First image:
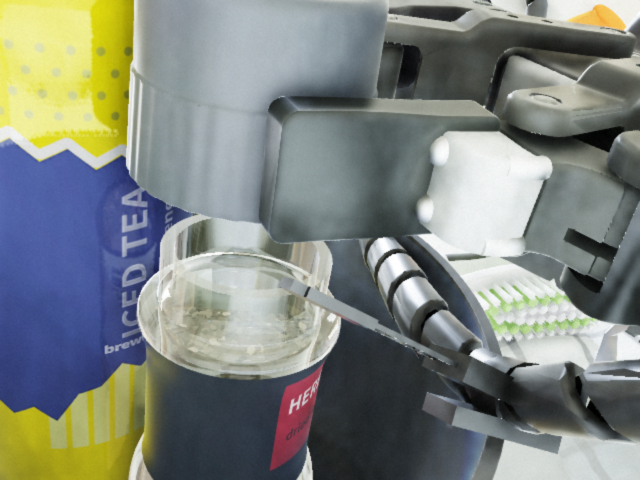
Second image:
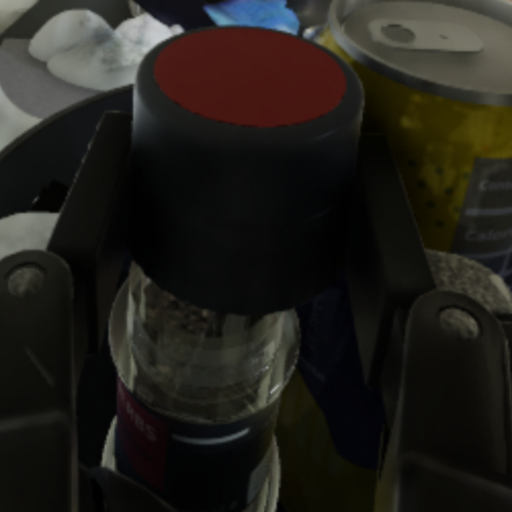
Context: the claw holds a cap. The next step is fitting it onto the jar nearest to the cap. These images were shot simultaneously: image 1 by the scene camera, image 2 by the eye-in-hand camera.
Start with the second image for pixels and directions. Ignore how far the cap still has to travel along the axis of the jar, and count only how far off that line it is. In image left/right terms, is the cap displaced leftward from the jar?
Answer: No

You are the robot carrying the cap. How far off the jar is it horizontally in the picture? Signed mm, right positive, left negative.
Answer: +4.3 mm
